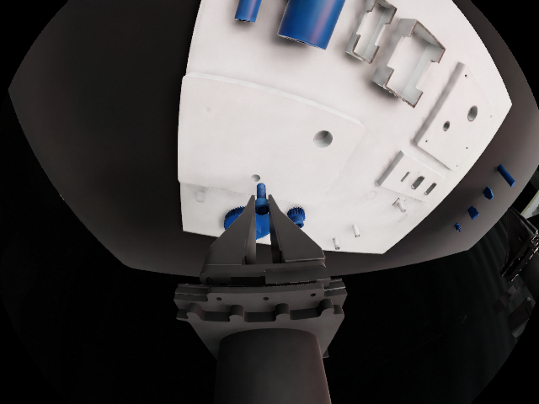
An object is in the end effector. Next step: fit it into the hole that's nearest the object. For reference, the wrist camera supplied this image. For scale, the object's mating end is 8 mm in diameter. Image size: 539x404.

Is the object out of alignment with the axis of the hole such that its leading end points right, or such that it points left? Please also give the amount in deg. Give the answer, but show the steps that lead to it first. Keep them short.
Leading end at (261, 186)
20 mm back along its center line: (261, 202)
If it were straight, that would be at (261, 202)
The difference has a component of 0.7 px right
At about 1.22 px/mm, that's 0.7 / 1.22 = 0.6 mm
Its back end leans asin(0.6 / 20) = 2° that way, so its leading end points left
Answer: 2° left
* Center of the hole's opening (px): (255, 178)
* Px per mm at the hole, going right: 1.1
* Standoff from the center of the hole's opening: 13.3 mm
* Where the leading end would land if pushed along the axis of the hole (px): (261, 176)
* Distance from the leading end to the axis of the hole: 5.8 mm
